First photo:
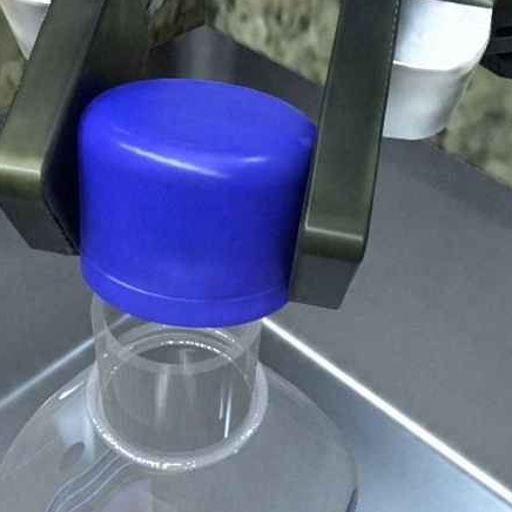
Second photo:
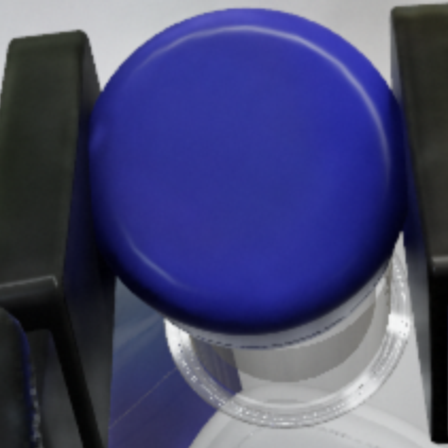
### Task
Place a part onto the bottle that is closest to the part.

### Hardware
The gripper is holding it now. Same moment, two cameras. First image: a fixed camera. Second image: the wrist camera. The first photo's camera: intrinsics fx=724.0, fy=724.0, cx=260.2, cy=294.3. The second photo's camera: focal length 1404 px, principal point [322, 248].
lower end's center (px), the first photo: [191, 266]
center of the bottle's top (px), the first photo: [178, 305]
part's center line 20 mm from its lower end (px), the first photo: [204, 127]
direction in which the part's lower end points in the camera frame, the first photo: [-0.13, 0.84, 0.53]
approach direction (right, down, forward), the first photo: [-0.10, 0.68, 0.73]
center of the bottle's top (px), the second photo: [278, 240]
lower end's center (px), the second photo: [256, 206]
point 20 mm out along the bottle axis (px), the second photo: [266, 158]
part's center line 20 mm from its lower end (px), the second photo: [245, 166]
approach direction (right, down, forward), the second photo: [0.03, 0.39, 0.92]
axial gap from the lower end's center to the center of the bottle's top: 9 mm
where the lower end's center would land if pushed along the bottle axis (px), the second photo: [262, 240]
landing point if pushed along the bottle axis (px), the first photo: [189, 308]
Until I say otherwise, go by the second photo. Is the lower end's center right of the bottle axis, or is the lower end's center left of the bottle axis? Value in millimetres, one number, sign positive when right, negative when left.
-2
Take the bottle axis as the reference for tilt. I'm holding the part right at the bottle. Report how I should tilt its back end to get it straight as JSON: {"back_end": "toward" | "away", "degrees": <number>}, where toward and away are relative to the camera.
{"back_end": "away", "degrees": 14.5}
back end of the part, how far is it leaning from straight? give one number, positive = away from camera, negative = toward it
-14.5°
